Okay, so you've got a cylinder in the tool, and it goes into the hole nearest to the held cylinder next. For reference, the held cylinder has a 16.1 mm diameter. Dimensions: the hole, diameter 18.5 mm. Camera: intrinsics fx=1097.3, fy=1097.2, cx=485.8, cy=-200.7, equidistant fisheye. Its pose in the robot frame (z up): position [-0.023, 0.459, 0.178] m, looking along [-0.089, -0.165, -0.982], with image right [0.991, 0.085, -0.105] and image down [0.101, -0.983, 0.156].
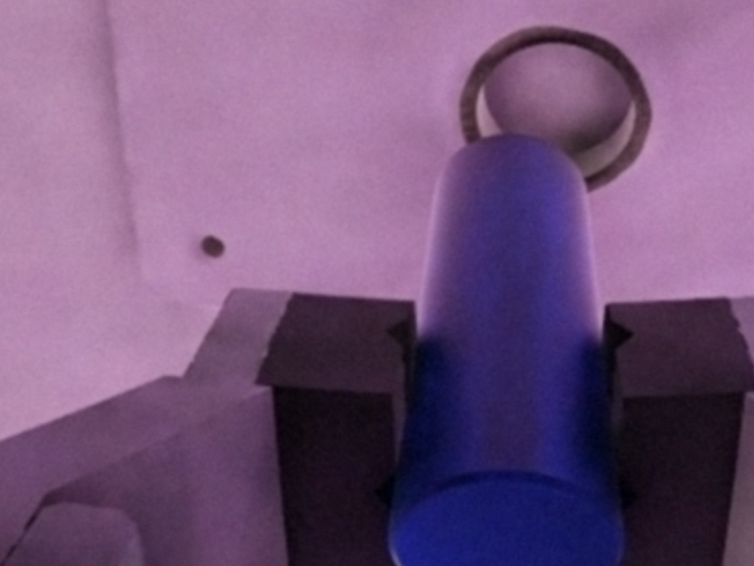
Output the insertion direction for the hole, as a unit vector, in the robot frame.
[0.00, 0.00, -1.00]
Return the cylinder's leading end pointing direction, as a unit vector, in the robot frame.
[-0.08, 0.01, -1.00]
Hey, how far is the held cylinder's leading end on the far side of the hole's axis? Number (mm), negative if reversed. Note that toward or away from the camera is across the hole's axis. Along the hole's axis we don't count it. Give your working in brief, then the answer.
Leading end at (510, 197), hole at (555, 116)
Gap along the axis ≈ 15.0 mm
Pushed straight in, it lands at (521, 135)
Its miss has a component of 23.0 px further from the camera
Scale that way ≈ 7.56 px/mm
Offset = 23.0 / 7.56 = 3.0 mm
=> 3.0
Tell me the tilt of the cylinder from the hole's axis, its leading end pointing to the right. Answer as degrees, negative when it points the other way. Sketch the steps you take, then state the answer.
Leading end at (510, 197)
30 mm back along its center line: (507, 379)
If it were straight, that would be at (479, 372)
The difference has a component of 28.8 px to the right
At about 12.3 px/mm, that's 28.8 / 12.3 = 2.3 mm
Its back end leans asin(2.3 / 30) = 4° that way, so its leading end points to the left
=> -4
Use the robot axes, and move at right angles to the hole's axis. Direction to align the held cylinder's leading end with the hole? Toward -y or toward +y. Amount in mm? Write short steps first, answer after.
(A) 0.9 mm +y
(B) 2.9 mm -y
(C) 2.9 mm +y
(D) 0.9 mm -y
Move to the right ≈ 3.6 mm, along [1.00, -0.02, 0.00]
Move further from the camera ≈ -3.0 mm, along [-0.02, -1.00, 0.00]
y: 3.6 × -0.02 + -3.0 × -1.0 = 2.9 mm
=> C
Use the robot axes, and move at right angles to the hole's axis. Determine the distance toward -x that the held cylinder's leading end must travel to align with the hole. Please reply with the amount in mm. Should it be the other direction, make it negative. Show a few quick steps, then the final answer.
Move to the right ≈ 3.6 mm, along [1.00, -0.02, 0.00]
Move further from the camera ≈ -3.0 mm, along [-0.02, -1.00, 0.00]
x: 3.6 × 1.0 + -3.0 × -0.02 = 3.7 mm
=> -3.7
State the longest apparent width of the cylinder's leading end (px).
152 px
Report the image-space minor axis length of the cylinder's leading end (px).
126 px
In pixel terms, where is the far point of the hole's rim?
(545, 184)
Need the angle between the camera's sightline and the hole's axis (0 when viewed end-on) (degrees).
26°
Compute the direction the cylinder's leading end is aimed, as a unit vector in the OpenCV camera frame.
[0.03, -0.18, 0.98]
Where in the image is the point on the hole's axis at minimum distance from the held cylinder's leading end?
(548, 177)
